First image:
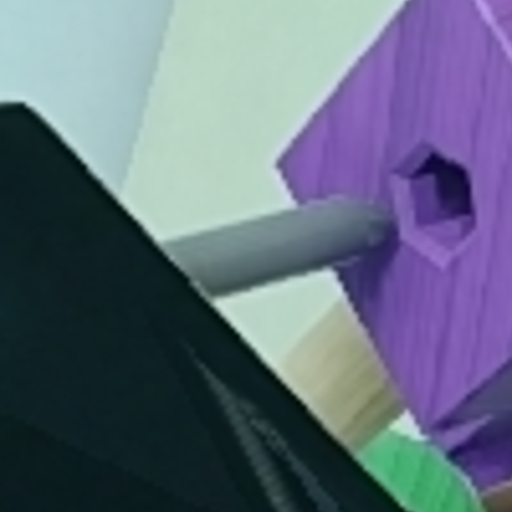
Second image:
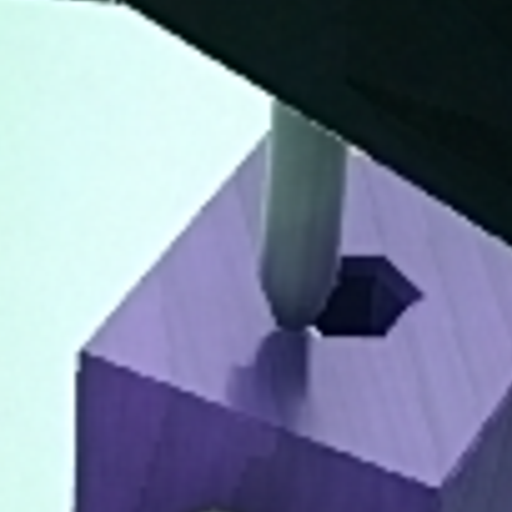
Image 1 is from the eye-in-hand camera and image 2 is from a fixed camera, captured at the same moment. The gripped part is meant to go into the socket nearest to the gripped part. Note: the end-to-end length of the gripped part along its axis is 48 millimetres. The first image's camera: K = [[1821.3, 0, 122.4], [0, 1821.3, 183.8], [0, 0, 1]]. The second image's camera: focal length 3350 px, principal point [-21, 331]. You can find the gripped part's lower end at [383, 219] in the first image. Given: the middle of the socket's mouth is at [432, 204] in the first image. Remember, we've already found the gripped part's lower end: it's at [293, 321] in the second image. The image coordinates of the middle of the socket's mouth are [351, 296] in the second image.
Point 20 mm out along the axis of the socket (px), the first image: [173, 269]
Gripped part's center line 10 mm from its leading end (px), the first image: [262, 251]
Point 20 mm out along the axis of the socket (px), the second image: [379, 2]
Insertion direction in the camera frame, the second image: [0.00, 0.75, 0.66]
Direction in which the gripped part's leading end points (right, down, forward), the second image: [-0.01, 0.75, 0.66]
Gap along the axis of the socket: 0.5 mm
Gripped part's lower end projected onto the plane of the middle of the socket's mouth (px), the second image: [292, 328]
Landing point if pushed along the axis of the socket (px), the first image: [389, 217]

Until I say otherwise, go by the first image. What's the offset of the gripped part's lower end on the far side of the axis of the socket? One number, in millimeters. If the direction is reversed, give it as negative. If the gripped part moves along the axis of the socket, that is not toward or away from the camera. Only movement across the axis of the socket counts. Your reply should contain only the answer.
4.4

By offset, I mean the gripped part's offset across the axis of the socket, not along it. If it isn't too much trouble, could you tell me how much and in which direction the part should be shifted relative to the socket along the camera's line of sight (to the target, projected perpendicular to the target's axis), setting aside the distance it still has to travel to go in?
4.4 mm toward the camera

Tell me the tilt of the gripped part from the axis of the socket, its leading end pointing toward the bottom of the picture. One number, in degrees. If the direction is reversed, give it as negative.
-1

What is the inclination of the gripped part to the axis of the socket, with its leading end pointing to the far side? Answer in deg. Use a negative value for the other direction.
0

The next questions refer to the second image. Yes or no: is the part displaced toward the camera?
Yes

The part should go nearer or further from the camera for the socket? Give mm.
Further, 3.2 mm.
